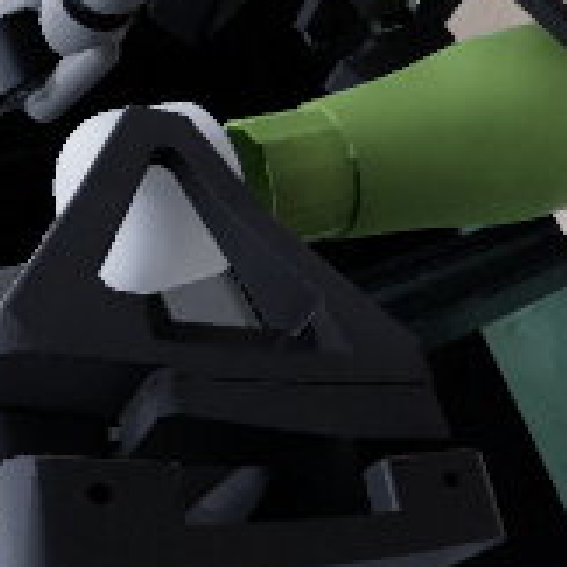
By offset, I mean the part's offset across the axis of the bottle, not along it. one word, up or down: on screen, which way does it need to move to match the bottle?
down
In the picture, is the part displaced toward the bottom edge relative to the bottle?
No
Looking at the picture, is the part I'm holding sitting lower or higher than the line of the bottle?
higher
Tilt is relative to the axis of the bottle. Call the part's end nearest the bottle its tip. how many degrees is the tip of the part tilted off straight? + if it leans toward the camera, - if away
-14°
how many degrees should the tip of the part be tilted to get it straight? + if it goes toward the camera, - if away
+14°
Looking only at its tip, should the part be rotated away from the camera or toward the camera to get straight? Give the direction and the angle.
Toward the camera, 14°
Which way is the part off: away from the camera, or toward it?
toward
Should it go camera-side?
No.
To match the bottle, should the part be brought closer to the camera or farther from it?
Farther
